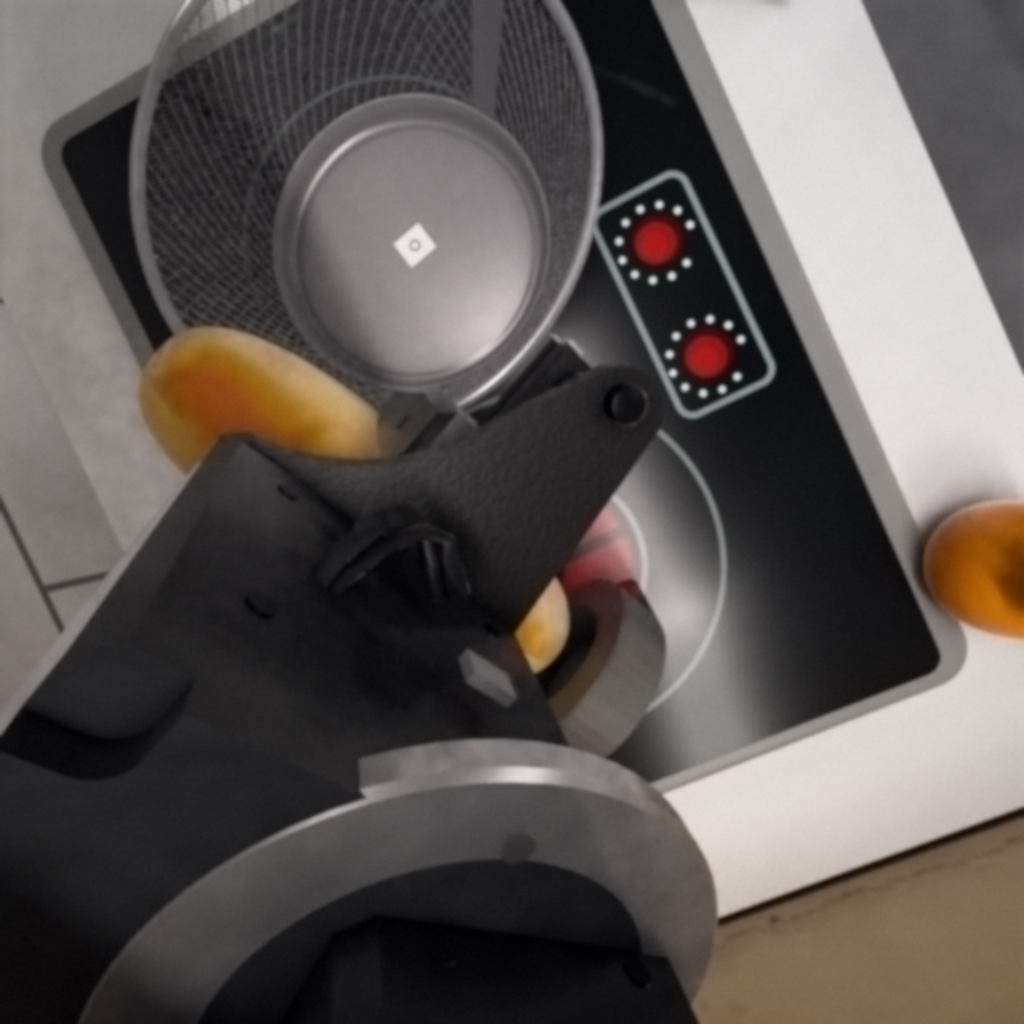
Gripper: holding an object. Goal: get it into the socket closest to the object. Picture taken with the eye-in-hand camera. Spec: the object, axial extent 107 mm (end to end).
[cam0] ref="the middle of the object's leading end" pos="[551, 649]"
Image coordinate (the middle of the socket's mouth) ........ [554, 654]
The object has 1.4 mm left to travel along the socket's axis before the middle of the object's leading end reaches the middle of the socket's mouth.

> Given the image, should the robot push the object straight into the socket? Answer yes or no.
Yes. It's lined up and straight, so guide it straight in.
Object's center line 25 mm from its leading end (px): [475, 591]
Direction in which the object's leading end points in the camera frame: [0.74, 0.61, 0.28]
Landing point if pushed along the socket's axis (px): [555, 653]
